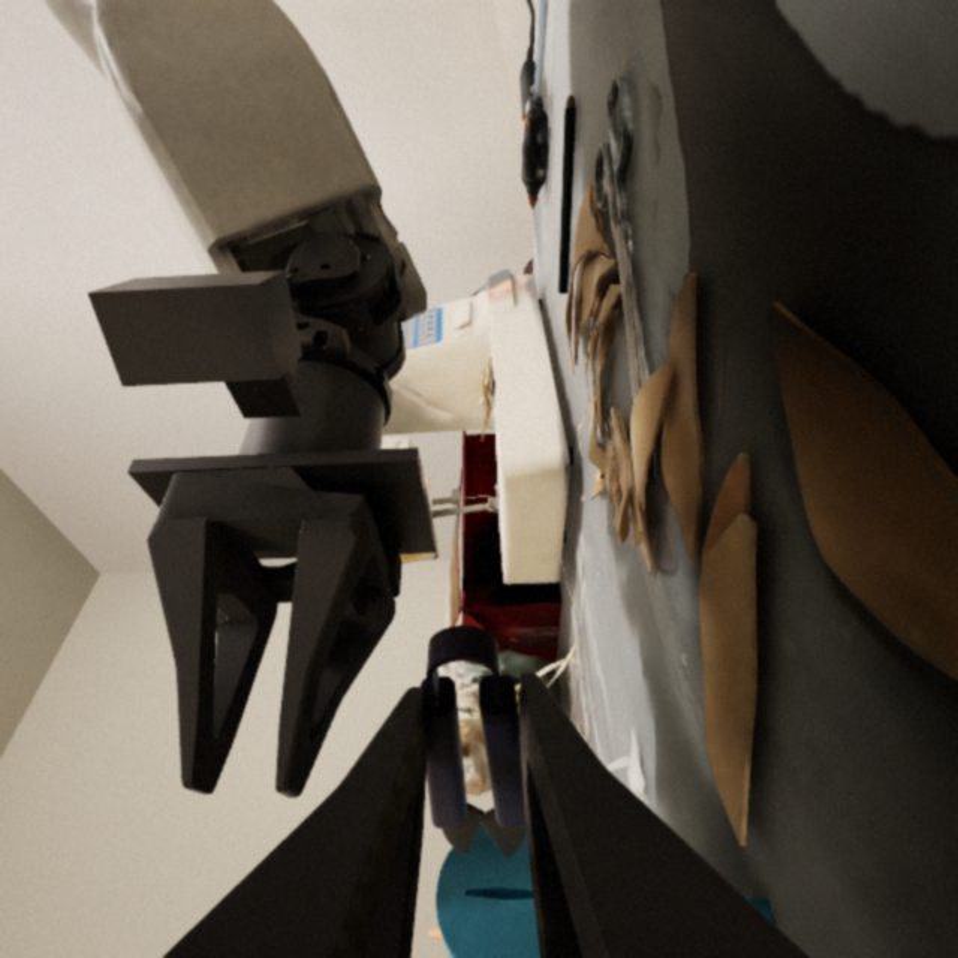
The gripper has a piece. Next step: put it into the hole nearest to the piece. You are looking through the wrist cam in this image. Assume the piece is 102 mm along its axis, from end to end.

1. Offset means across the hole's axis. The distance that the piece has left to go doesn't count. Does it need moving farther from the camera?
No.

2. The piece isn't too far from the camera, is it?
Yes, it is.

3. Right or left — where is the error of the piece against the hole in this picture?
Left
